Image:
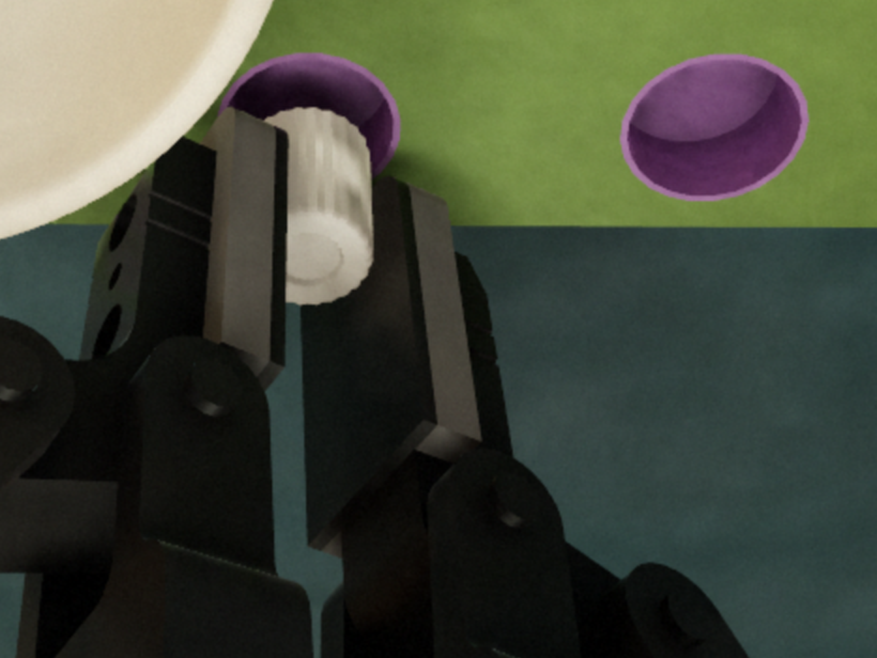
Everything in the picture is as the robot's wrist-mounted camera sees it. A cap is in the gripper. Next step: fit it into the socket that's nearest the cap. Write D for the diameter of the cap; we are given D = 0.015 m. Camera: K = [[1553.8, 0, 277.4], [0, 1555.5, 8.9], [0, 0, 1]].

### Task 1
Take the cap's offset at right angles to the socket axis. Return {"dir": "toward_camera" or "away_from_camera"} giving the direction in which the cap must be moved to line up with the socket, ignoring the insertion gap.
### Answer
{"dir": "toward_camera"}

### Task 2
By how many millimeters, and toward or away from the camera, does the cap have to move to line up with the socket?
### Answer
2 mm toward the camera.

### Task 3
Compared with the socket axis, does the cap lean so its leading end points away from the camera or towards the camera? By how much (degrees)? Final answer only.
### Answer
0 deg

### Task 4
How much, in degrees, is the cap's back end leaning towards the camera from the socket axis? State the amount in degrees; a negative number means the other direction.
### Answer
0

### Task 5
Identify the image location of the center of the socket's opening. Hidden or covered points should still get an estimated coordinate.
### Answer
[308, 128]

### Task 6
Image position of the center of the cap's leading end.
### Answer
[305, 156]

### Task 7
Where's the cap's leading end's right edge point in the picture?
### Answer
[370, 156]

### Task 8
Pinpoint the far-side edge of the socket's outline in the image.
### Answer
[308, 195]

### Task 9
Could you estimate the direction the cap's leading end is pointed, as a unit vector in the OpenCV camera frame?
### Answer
[0.00, -0.55, 0.84]

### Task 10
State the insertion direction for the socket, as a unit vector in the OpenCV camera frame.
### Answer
[0.02, -0.54, 0.84]

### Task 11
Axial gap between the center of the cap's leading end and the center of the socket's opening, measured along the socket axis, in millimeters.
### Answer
3 mm

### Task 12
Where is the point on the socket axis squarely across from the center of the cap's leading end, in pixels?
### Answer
[308, 142]
